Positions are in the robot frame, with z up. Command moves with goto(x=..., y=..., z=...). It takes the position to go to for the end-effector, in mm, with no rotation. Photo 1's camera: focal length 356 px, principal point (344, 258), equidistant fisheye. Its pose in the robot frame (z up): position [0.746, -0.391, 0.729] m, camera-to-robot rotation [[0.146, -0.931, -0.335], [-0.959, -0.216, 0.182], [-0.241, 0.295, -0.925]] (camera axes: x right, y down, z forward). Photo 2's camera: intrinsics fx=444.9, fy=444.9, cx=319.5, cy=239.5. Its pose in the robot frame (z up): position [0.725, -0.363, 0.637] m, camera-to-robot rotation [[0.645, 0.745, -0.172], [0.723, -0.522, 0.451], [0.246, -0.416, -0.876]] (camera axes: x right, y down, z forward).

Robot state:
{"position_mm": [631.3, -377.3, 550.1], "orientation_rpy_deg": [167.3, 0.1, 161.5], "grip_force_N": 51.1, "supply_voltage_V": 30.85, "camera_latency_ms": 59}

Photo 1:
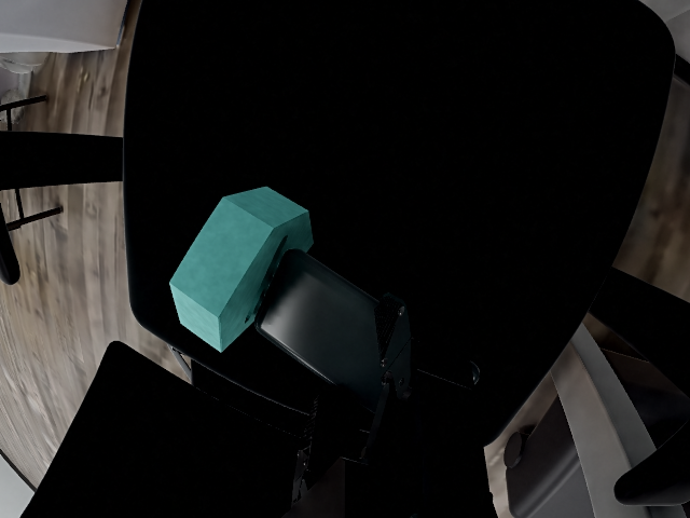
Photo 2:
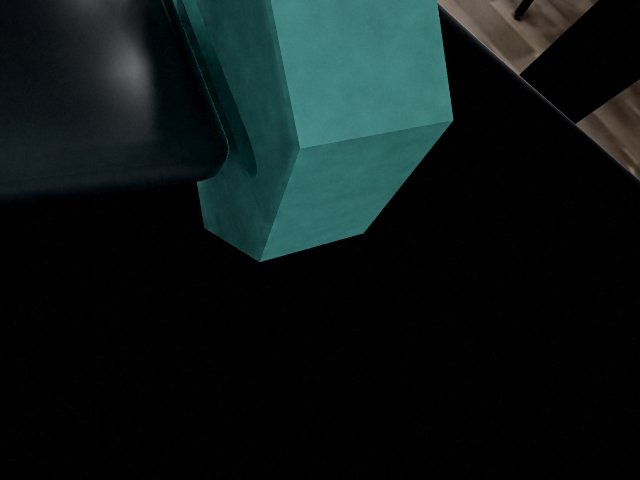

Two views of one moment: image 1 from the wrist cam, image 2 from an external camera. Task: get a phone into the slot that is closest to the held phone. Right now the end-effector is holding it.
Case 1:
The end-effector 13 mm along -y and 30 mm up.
goto(x=631.3, y=-390.3, z=580.1)
